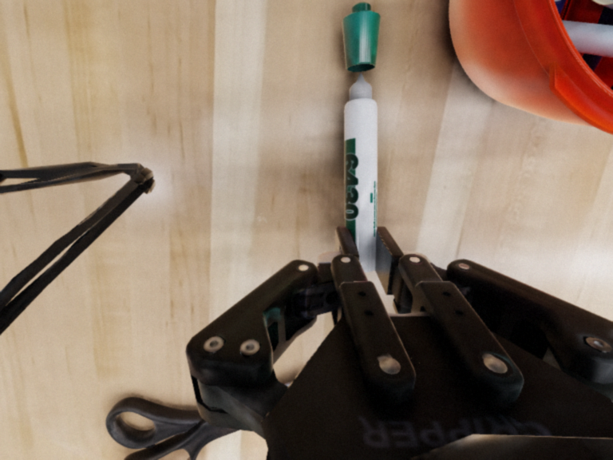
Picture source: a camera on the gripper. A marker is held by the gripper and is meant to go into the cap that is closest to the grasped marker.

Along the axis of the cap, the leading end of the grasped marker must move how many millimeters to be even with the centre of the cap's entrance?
2 mm
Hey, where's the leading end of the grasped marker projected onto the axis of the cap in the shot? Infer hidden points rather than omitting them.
(360, 72)
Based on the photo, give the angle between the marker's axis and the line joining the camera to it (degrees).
68
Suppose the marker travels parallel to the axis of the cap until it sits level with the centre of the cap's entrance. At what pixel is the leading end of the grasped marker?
(360, 69)
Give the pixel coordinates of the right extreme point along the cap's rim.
(374, 66)
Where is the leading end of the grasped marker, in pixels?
(360, 73)
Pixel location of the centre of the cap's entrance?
(360, 68)
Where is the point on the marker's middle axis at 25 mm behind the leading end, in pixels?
(360, 122)
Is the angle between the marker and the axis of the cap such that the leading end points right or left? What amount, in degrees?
0°
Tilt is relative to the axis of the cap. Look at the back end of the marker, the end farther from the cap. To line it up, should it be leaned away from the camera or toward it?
Away
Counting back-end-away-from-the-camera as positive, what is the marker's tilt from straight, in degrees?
-8 degrees
